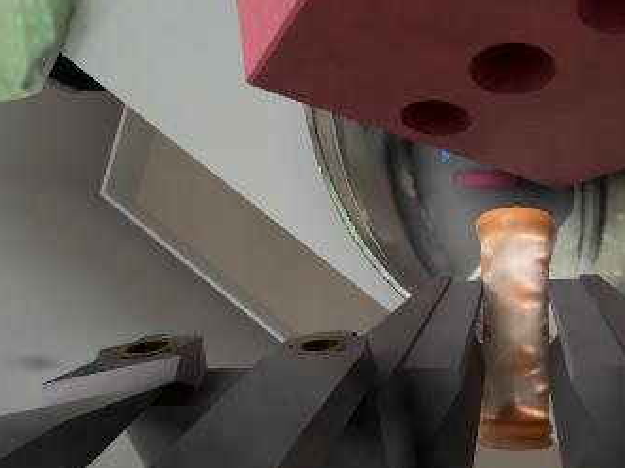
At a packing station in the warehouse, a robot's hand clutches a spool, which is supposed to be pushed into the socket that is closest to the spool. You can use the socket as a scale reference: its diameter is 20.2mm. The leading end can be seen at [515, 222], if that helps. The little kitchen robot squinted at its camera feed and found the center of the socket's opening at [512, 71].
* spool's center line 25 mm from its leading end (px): [516, 326]
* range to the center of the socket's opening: 13.4 cm
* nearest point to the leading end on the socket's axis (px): [513, 223]
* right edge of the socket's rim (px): [556, 70]
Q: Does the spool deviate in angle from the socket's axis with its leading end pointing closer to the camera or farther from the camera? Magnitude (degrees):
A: 6 degrees farther
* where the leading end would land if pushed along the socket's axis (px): [515, 66]
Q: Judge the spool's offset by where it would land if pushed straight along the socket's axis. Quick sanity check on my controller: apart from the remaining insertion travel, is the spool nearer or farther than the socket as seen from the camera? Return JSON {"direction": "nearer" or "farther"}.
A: {"direction": "nearer"}
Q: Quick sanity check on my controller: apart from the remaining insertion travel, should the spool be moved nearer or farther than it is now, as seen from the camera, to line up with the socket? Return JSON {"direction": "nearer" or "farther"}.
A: {"direction": "farther"}
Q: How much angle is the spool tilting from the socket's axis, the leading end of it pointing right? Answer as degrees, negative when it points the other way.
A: 0
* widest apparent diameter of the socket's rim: 87 px
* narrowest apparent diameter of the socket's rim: 52 px
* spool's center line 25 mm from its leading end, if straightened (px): [516, 327]
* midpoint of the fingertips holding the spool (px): [516, 325]
